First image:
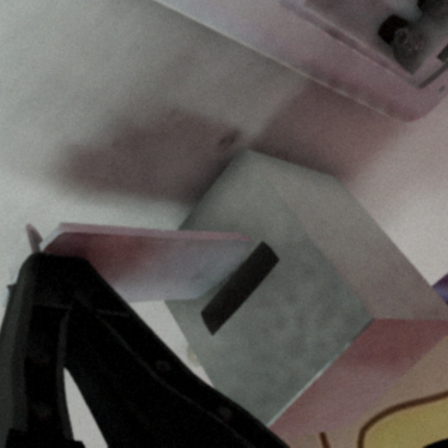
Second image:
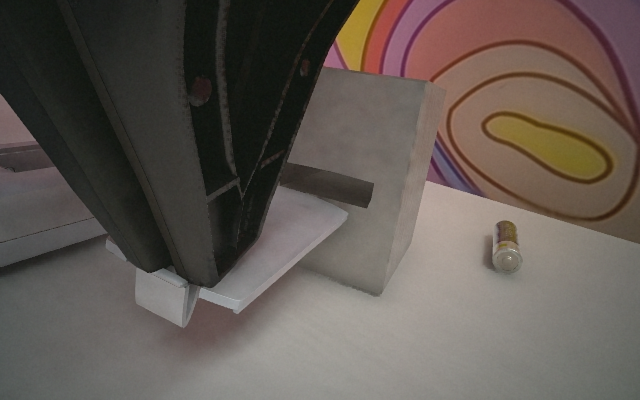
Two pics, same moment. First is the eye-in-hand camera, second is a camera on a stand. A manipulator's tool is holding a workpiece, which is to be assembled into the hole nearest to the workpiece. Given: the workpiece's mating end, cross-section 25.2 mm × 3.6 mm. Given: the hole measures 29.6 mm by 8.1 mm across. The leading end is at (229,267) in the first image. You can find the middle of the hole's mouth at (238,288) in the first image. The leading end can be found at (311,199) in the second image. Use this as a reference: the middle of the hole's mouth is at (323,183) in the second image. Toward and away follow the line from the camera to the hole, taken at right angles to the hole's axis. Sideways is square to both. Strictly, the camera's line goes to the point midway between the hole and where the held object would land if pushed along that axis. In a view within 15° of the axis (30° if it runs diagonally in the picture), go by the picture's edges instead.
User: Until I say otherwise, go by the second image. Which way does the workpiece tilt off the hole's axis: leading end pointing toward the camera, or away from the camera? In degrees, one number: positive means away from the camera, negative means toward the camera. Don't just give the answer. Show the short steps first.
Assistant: Leading end at (311,199)
50 mm back along its center line: (211,252)
If it were straight, that would be at (197,256)
The difference has a component of 13.8 px toward the camera
At about 4.26 px/mm, that's 13.8 / 4.26 = 3.2 mm
Its tail end leans asin(3.2 / 50) = 4° that way, so its leading end points away from the camera
Final answer: 4

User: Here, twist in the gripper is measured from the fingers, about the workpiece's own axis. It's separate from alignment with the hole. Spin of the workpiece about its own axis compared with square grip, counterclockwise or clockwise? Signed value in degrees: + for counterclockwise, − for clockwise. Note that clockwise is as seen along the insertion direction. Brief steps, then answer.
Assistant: Across its leading end, its midline runs from (284,189) to (340,210)
Square in the fingers, that would run from (283,191) to (340,207)
So it's rolled about 5° clockwise
Final answer: -5

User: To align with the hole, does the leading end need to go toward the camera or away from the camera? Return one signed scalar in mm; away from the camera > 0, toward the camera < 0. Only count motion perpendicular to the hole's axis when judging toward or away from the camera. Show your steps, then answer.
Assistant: The second image: leading end at (311,199), hole at (323,183)
The first image: leading end at (229,267), hole at (238,288)
Let g be the gap along the axis, d the offset away from the second image's camera, and s the offset downward in the second image
s ≈ 2.8 mm
In the second image it looks 5.2 mm out along the axis: 0.41 g + 0.91 d - 0.03 s = 5.2
In the first image it looks 2.6 mm out along the axis: 0.64 g - 0.11 d + 0.76 s = 2.6
Solving: g = 1.6 mm, d = 5.1 mm
Final answer: -5.1

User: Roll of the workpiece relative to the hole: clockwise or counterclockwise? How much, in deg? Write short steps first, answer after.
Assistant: Across its leading end, its midline runs from (284,189) to (340,210)
Matched to the hole, that would run from (283,192) to (340,207)
So it's rolled about 6° clockwise
Final answer: 6 deg clockwise

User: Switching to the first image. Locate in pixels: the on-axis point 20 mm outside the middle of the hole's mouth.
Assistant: (185,285)

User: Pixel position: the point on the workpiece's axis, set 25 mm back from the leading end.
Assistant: (160,267)

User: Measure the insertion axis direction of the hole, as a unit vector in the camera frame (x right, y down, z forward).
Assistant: [0.62, 0.15, 0.77]

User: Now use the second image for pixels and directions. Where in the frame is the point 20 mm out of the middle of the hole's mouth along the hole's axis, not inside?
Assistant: (292,197)

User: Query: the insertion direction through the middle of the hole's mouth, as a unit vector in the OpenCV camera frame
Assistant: [0.39, -0.20, 0.90]

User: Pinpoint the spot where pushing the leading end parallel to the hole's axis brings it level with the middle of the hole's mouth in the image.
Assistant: (313,198)

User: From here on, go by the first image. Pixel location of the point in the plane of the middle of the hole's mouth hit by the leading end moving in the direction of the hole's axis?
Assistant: (233,268)

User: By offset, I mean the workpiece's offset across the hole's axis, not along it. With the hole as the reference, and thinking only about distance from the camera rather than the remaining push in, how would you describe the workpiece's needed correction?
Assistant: Closer to the camera

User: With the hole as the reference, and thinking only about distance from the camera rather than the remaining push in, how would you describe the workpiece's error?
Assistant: Further from the camera than the target

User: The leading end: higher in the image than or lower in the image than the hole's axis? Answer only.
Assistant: higher

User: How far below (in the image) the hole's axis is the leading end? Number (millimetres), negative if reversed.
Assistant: -5.3
